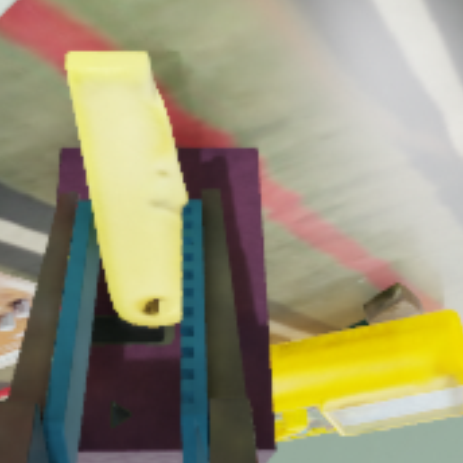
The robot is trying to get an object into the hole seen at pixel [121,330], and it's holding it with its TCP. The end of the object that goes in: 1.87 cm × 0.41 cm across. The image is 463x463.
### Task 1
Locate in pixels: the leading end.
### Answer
(157, 320)
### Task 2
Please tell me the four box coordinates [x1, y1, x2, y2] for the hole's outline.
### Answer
[77, 317, 164, 343]
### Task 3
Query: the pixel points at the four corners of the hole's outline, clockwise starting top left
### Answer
(79, 317), (164, 317), (164, 342), (77, 343)
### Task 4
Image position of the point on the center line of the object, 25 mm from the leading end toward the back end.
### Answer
(147, 264)
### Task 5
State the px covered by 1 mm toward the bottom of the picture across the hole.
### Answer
4.3
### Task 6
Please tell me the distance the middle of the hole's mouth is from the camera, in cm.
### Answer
21.2 cm
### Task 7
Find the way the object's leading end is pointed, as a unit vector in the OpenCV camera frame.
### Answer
[0.06, 0.69, 0.72]
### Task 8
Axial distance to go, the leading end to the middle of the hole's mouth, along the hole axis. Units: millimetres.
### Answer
Hard to tell when looking along the axis: probably 0 to 10 mm. A look from the side would settle it.
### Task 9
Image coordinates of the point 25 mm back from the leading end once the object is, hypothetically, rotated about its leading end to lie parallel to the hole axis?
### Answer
(156, 287)
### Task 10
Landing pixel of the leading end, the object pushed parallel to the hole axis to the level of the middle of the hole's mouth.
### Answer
(157, 327)
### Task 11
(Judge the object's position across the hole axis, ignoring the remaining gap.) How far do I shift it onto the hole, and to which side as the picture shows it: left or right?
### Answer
9 mm to the left
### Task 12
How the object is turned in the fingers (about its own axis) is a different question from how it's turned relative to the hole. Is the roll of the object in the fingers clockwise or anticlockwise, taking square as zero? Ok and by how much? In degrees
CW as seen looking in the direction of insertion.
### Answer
1° anticlockwise
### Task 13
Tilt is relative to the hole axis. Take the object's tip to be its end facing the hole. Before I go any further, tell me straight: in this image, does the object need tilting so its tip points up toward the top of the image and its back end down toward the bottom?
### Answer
Yes
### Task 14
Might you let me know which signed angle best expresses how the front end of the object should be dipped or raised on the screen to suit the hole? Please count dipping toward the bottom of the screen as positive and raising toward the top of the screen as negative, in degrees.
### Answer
-12°
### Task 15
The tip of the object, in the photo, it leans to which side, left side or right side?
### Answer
right
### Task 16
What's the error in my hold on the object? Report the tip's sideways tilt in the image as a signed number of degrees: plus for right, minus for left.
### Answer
4°
